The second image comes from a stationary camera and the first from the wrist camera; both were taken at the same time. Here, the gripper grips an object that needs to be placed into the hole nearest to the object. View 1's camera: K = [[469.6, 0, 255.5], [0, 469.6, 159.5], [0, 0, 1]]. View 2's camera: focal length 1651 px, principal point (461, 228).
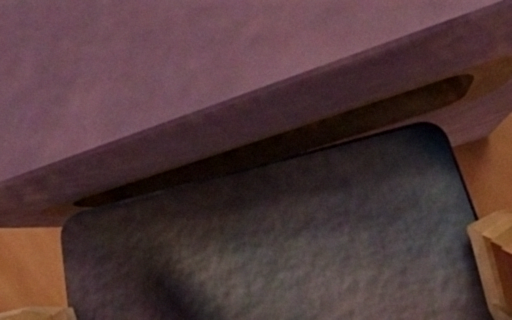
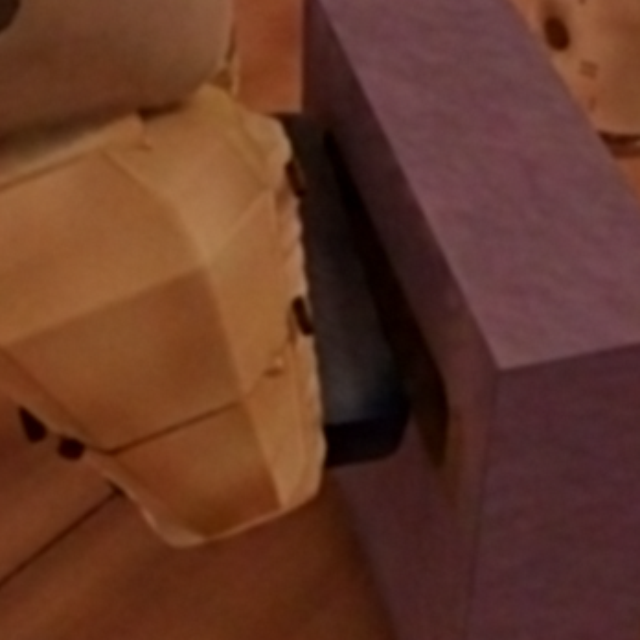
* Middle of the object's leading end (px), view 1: (247, 173)
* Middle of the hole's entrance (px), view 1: (262, 153)
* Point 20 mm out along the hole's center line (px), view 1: (286, 246)
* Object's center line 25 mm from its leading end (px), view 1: (275, 292)
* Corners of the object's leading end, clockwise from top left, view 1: (58, 213), (436, 112), (421, 136), (93, 222)
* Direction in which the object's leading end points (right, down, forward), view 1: [-0.23, -0.93, 0.28]
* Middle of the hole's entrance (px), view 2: (379, 288)
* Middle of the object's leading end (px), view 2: (357, 273)
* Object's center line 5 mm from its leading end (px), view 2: (334, 276)
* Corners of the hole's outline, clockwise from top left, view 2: (324, 116), (451, 397), (442, 484), (322, 200)
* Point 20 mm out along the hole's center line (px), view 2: (281, 305)
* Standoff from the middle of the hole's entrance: 3.3 mm
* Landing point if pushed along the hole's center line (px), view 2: (373, 271)
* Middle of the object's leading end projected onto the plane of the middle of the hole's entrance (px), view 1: (243, 158)

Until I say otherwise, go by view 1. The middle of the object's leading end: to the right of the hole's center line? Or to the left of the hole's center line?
Left

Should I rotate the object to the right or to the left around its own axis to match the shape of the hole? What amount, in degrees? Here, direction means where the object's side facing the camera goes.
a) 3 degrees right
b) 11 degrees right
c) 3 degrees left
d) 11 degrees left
d

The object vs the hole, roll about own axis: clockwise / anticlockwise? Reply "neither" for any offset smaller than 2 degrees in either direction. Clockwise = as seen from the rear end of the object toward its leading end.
Clockwise

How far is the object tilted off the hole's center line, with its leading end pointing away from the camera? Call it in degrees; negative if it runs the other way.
4
